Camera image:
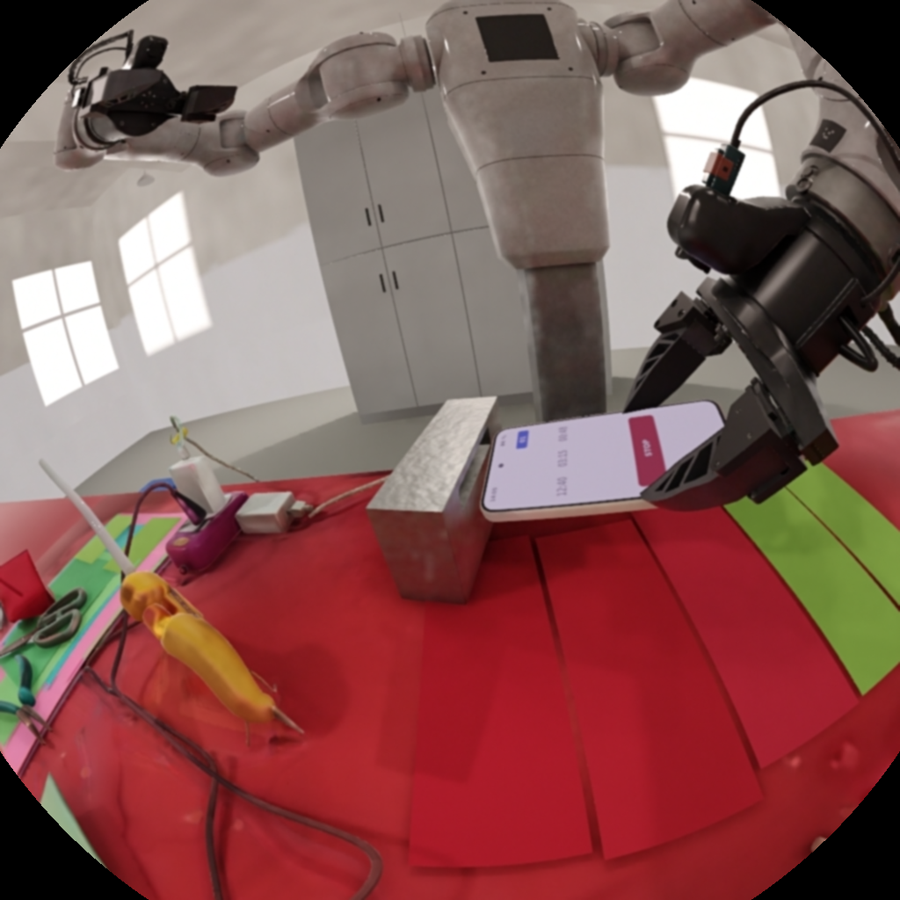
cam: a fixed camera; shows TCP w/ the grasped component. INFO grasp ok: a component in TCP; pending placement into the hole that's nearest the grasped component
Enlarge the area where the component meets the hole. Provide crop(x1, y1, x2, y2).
crop(410, 320, 830, 740)
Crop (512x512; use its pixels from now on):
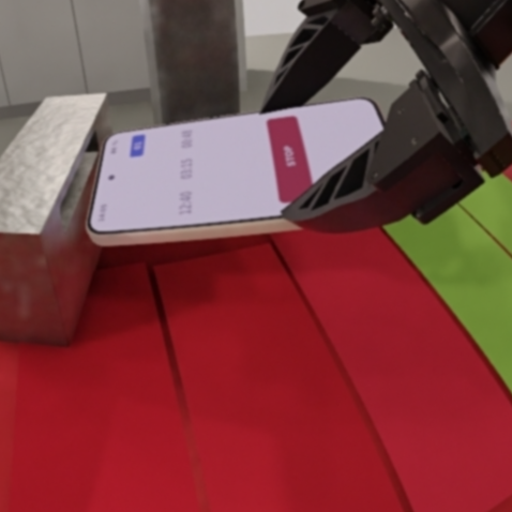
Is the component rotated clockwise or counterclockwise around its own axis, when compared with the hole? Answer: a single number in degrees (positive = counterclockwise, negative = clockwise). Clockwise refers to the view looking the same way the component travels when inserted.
16
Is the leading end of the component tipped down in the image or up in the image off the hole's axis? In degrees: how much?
5 degrees down
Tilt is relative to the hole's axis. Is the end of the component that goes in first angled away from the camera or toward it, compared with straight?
away
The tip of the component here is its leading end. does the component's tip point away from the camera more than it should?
yes
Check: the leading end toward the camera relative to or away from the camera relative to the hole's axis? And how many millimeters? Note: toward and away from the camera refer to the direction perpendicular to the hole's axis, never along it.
14.6 mm away
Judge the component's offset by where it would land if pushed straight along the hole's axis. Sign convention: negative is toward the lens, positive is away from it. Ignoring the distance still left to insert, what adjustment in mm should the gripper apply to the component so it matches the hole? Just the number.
-14.6
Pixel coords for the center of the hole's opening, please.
[82, 174]
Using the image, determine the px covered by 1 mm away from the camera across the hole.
0.5
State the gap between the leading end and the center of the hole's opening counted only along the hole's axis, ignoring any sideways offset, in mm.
4.1
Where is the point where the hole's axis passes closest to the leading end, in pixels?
[89, 174]
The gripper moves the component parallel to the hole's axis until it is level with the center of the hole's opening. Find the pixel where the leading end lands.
[89, 185]
